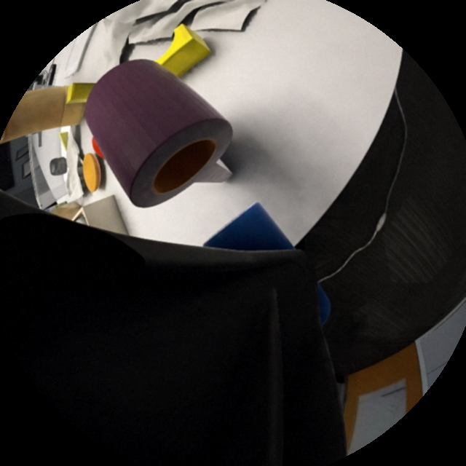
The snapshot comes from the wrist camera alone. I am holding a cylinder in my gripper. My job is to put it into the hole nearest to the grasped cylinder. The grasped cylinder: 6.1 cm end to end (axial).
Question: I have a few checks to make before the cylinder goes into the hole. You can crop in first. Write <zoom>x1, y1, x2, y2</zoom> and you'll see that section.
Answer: <zoom>100, 60, 300, 260</zoom>
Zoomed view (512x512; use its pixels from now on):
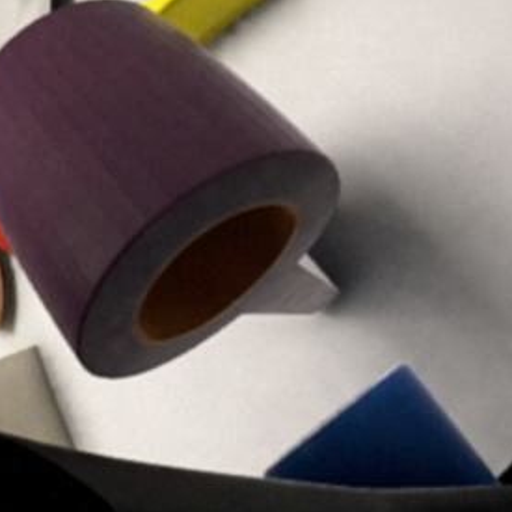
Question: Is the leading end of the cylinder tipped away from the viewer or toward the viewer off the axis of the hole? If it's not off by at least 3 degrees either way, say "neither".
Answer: neither
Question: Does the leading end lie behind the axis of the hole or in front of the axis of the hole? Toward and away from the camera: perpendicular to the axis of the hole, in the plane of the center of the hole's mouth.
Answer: behind
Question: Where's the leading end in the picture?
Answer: [330, 416]
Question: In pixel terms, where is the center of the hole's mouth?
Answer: [218, 277]
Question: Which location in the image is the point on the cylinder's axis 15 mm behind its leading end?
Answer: [387, 487]
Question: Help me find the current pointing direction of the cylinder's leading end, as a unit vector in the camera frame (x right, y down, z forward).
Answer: [-0.63, -0.77, -0.09]
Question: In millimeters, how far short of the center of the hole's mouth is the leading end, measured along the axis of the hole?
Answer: 28.7 mm
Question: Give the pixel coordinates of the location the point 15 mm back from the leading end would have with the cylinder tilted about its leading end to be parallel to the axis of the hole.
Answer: [388, 487]
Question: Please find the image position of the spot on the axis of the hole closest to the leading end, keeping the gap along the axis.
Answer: [331, 415]
